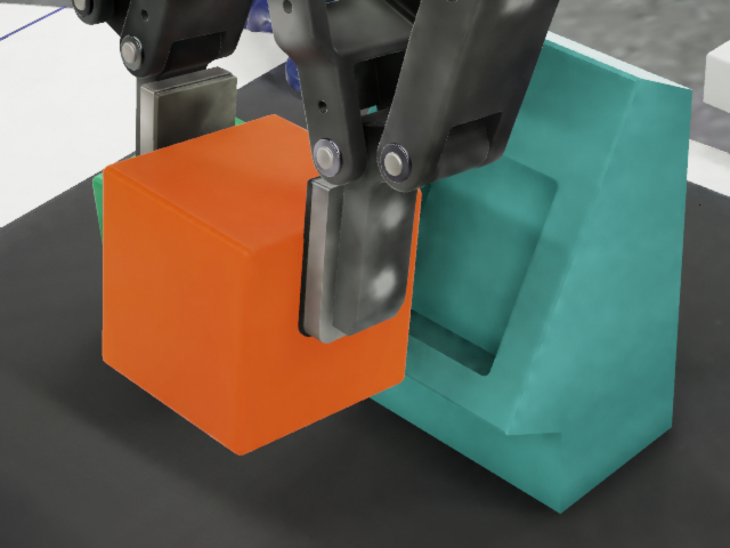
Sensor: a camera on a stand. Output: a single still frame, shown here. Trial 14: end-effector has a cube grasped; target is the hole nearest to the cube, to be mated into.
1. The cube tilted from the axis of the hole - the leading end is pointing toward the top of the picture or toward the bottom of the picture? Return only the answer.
up
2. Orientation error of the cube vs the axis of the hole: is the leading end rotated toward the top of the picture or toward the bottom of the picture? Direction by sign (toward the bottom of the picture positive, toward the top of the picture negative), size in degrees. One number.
-19.3
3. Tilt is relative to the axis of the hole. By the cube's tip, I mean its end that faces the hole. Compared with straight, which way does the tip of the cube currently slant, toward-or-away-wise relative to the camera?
Toward the camera
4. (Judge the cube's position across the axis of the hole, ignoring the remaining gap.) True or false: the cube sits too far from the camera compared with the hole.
True
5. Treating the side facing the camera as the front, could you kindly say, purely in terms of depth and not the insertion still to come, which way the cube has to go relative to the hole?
Toward the front
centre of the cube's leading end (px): (340,245)
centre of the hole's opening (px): (445,241)
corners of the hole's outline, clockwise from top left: (406,109), (560,181), (487,379), (341,296)
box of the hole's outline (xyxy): [341, 109, 560, 379]
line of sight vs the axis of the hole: 37.1 degrees
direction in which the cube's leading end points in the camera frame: [0.72, -0.29, 0.63]
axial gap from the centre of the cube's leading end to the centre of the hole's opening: 38 mm
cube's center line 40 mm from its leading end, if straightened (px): (218,237)
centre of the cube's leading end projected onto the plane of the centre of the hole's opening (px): (441,253)
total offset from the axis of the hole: 3 mm
